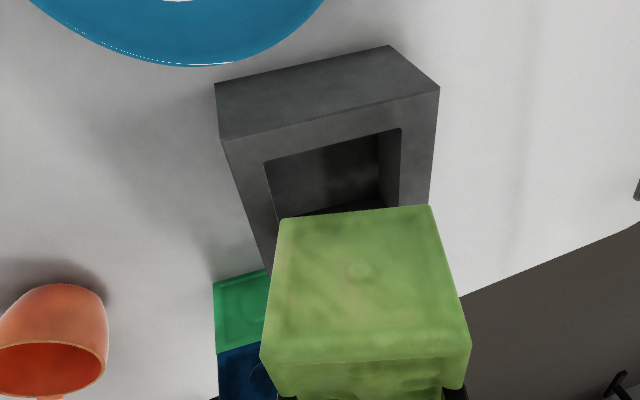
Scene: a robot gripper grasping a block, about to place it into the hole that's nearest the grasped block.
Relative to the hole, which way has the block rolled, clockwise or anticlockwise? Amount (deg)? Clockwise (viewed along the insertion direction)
anticlockwise, 2°

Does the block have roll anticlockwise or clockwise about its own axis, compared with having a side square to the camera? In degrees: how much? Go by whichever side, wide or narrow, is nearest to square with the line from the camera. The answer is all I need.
anticlockwise, 2°

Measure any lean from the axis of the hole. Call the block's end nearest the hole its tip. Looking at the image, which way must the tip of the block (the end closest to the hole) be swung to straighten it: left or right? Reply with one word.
left

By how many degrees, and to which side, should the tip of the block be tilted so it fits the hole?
15° to the left

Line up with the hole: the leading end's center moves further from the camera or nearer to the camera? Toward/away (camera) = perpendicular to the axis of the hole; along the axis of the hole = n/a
nearer
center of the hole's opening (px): (339, 197)
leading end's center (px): (359, 257)
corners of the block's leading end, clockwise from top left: (278, 216), (430, 201), (425, 291), (305, 300)
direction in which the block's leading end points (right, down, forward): [0.03, -0.66, 0.75]
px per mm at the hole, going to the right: 2.3
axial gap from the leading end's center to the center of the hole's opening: 24.5 mm
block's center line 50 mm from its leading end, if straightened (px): (412, 378)
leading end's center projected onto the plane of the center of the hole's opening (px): (341, 217)
